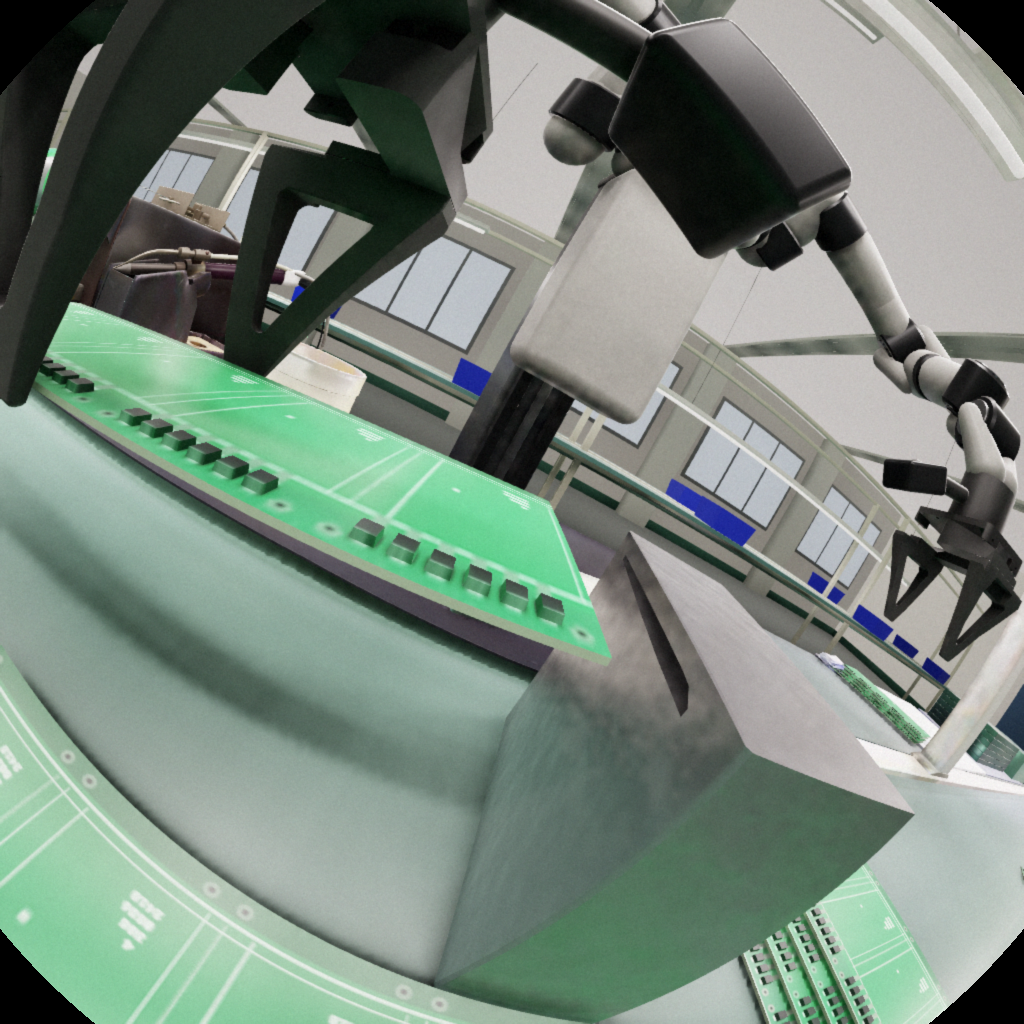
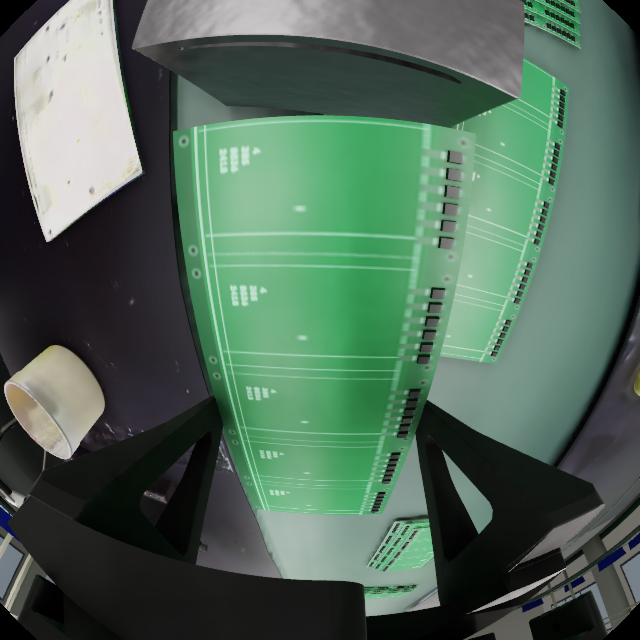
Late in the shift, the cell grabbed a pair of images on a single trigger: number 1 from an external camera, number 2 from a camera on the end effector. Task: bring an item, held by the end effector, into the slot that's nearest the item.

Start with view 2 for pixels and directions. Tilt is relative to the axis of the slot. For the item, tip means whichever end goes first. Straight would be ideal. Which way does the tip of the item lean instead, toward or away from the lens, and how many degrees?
Toward the lens, 3°
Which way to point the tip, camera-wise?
Away from the camera.
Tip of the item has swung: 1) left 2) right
1
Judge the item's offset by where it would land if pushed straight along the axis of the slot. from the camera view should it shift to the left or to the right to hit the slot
to the left
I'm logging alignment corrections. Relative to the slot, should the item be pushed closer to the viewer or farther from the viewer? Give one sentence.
It should be pushed farther from the viewer.
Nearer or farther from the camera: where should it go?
farther
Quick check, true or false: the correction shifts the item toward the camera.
False
